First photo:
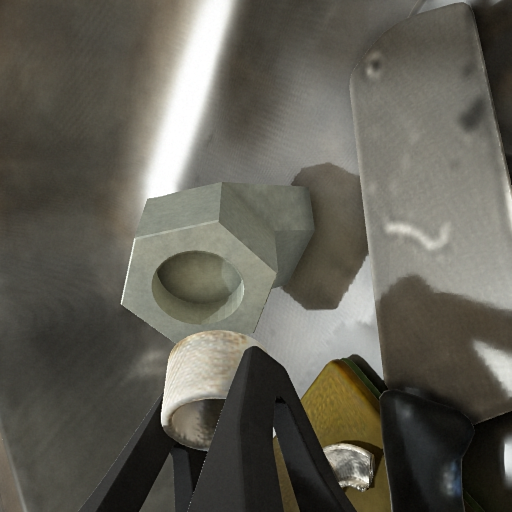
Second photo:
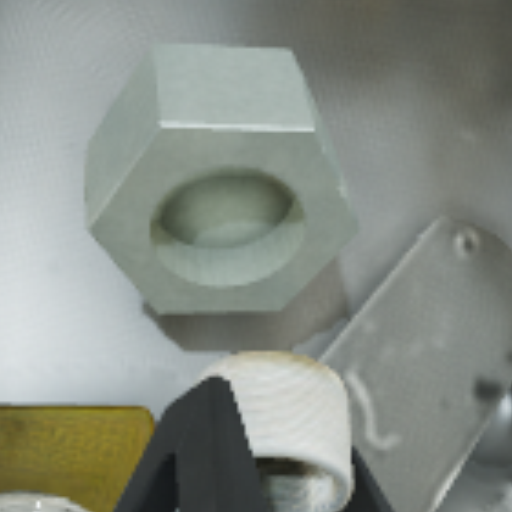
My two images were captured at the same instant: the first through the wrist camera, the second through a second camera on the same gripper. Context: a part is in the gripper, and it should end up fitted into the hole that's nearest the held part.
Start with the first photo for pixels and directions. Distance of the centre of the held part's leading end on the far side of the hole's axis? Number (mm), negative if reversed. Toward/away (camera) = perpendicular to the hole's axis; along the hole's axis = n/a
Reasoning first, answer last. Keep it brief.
The first photo: leading end at (219, 361), hole at (197, 289)
The second photo: leading end at (268, 398), hole at (228, 231)
Let g be the gap along the axis, d the offset away from the first photo's camera, and s the offset to the right in the first photo
s ≈ 8.8 mm
In the first photo it looks 20.2 mm out along the axis: 0.6 g + 0.8 d - 0.03 s = 20.2
In the second photo it looks 2.5 mm across the axis (right is positive): -1.0 d - 0.02 s = 2.5
Solving: g = 37.7 mm, d = -2.7 mm
=> -2.7
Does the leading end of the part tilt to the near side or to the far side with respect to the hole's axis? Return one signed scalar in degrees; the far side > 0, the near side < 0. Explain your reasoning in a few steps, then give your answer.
If it were straight, the part would be seen about 45° from end-on
It's seen about 53° from end-on
Its back end leans 53 - 45 = 8° to the far side, so its leading end points to the near side
=> -8
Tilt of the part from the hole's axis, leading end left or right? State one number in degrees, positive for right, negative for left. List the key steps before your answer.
Leading end at (219, 361)
10 mm back along its center line: (218, 391)
If it were straight, that would be at (218, 388)
The difference has a component of 0.5 px right
At about 3.64 px/mm, that's 0.5 / 3.64 = 0.1 mm
Its back end leans asin(0.1 / 10) = 1° that way, so its leading end points left
=> -1
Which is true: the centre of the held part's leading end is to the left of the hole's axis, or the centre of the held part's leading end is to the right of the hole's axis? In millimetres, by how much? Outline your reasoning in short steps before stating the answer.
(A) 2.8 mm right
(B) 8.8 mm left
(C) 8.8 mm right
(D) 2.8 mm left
Leading end at (219, 361), hole at (197, 289)
Gap along the axis ≈ 37.5 mm
Pushed straight in, it lands at (223, 285)
Its miss has a component of 25.3 px right
Scale that way ≈ 2.87 px/mm
Offset = 25.3 / 2.87 = 8.8 mm
=> C
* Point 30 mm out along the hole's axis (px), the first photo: (190, 348)
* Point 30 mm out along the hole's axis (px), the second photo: (245, 339)
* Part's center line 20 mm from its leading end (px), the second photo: (266, 493)
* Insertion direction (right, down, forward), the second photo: [-0.16, -0.77, 0.62]
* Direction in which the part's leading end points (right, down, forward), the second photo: [0.00, -0.79, 0.61]
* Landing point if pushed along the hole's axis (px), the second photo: (244, 260)
